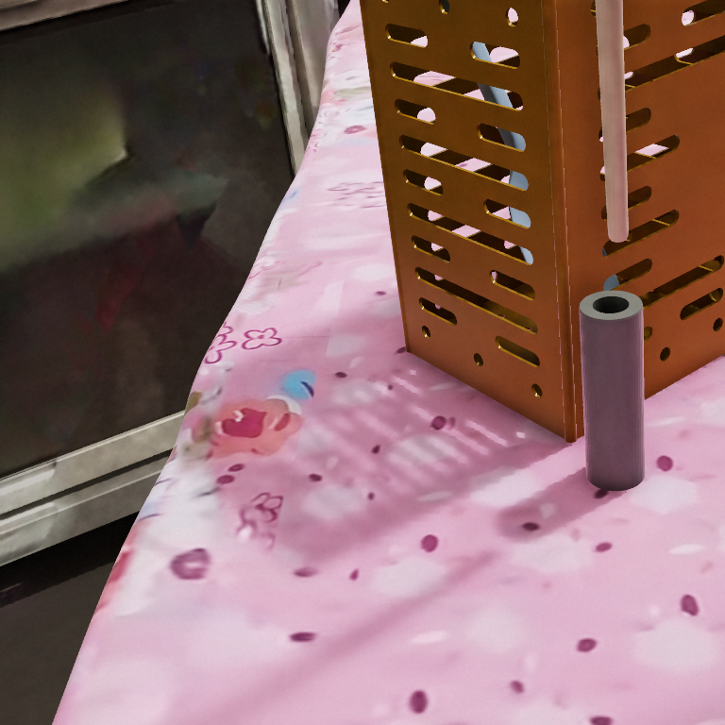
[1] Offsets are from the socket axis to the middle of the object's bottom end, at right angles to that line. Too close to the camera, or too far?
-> Too close.

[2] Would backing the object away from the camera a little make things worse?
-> No

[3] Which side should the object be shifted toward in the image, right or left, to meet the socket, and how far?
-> Left, 2 mm

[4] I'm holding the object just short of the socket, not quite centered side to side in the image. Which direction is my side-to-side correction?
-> Leftward.

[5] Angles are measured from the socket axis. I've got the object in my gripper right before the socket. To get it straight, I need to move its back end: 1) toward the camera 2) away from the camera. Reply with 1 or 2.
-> 2

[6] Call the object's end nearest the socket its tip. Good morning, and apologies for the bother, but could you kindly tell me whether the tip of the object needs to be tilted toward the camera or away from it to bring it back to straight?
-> Toward
